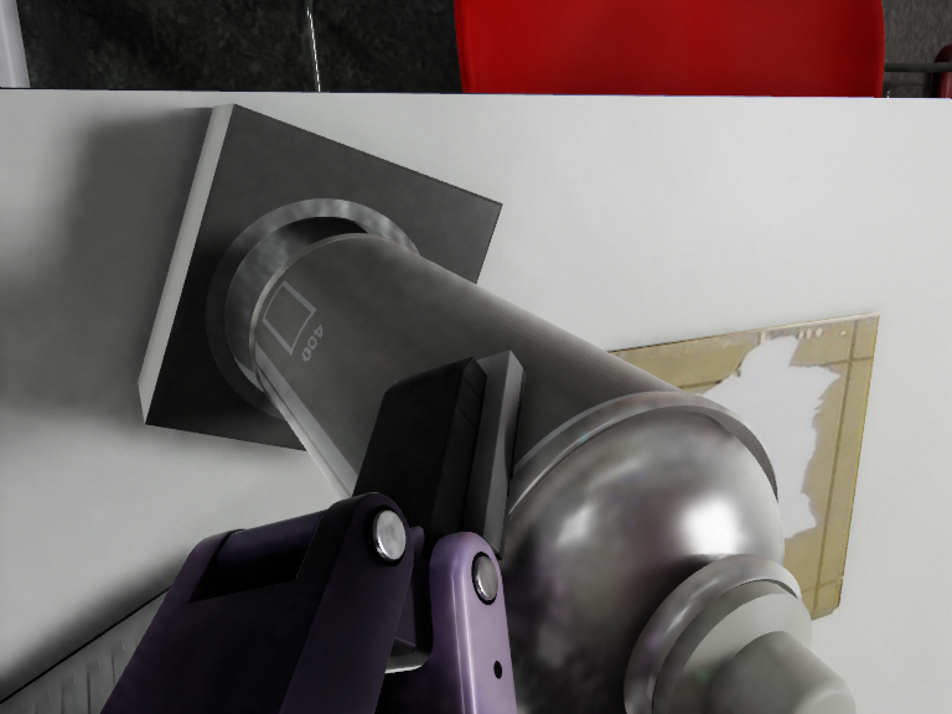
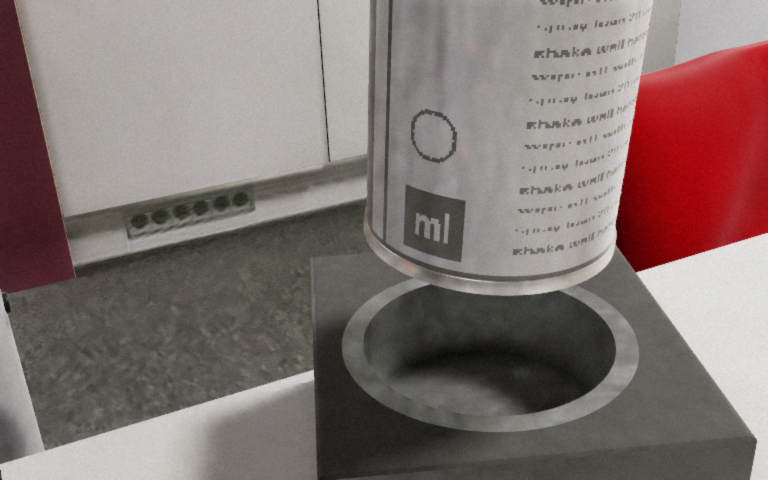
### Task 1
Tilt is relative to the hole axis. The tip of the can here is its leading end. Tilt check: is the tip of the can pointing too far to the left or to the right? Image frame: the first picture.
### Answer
left
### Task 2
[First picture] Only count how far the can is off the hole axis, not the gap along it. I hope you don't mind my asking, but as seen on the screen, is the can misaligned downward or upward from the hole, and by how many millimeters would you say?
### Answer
Upward, 0.8 mm
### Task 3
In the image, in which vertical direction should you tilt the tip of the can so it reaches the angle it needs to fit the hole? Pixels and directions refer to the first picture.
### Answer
Down
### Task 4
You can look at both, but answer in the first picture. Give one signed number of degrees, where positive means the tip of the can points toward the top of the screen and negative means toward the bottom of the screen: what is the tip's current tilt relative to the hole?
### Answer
4
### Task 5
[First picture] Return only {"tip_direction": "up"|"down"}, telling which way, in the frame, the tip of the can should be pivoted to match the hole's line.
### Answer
{"tip_direction": "down"}
